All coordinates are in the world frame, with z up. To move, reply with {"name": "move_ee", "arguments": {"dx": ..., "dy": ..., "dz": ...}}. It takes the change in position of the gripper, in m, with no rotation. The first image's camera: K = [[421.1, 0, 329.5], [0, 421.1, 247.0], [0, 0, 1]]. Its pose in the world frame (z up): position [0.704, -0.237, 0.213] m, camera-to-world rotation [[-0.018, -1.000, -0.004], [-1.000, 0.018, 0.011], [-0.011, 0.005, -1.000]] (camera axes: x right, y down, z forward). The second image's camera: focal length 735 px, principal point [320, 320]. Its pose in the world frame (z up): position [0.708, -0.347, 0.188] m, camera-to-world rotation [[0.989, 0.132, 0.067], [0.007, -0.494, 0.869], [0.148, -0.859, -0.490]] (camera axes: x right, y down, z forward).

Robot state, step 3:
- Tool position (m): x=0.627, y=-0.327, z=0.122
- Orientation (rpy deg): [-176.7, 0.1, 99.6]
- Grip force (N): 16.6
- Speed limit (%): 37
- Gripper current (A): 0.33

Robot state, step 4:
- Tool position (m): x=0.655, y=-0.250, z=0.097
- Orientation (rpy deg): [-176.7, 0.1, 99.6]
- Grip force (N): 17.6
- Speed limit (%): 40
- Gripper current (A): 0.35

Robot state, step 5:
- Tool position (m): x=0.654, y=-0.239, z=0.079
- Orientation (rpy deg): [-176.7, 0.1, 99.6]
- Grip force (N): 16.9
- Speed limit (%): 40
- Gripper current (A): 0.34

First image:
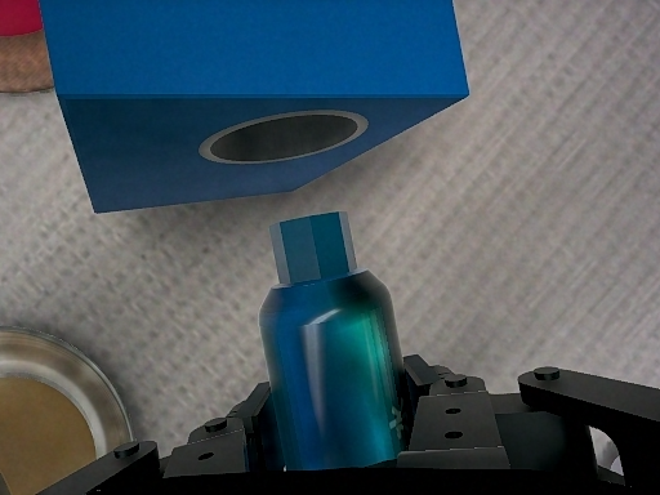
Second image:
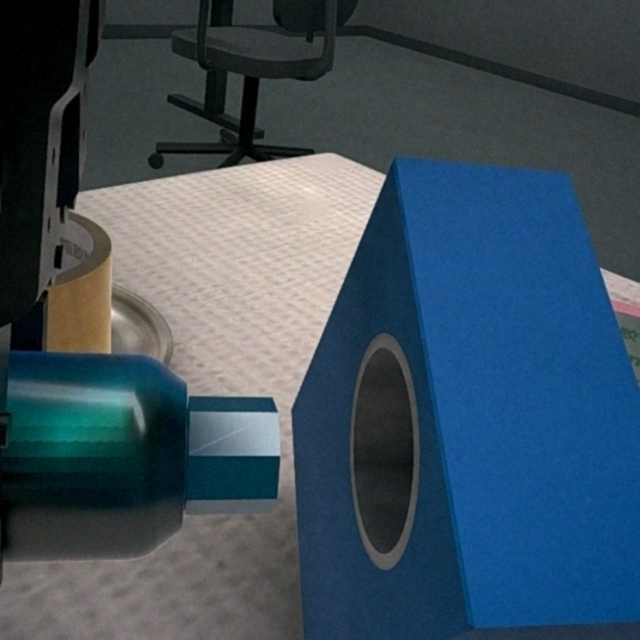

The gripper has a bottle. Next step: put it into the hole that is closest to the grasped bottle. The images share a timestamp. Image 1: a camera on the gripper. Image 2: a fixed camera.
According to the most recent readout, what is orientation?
[-176.7, 0.1, 99.6]
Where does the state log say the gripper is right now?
x=0.654, y=-0.239, z=0.079
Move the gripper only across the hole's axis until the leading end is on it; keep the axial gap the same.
{"name": "move_ee", "arguments": {"dx": 0.000, "dy": 0.002, "dz": 0.000}}
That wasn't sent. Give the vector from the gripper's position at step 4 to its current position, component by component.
x=-0.001, y=0.011, z=-0.018
